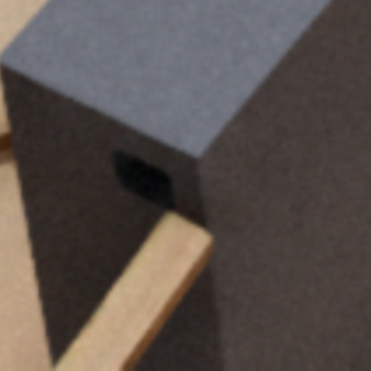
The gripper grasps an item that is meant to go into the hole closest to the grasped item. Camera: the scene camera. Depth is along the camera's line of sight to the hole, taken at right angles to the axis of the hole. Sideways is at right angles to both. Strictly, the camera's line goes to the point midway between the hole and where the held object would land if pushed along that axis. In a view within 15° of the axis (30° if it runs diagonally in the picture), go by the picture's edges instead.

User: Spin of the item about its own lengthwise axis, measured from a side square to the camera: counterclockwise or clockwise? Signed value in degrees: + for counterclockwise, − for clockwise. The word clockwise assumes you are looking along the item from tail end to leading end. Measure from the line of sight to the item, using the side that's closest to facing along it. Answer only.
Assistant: 17.2

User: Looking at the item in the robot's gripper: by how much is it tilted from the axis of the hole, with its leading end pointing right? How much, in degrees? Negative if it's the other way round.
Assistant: -4.6

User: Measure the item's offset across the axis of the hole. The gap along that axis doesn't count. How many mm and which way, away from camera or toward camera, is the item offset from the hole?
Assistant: 2 mm toward the camera.

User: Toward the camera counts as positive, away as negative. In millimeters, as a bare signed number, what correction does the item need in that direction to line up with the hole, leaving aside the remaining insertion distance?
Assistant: -2

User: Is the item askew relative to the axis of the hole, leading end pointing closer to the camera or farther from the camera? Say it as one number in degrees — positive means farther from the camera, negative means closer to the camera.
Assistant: -11.0

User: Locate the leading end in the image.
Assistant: (190, 231)

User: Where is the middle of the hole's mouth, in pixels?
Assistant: (143, 179)

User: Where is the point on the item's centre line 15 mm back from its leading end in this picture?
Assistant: (98, 364)

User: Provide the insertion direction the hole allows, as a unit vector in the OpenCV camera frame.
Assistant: [0.58, -0.62, 0.53]

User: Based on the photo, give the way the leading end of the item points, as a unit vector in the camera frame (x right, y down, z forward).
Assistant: [0.56, -0.74, 0.37]

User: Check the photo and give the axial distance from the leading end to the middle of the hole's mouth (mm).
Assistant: 2 mm

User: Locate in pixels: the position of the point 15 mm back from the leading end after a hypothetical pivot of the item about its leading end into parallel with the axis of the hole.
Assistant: (95, 347)

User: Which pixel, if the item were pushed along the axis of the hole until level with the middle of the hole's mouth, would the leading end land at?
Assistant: (205, 214)
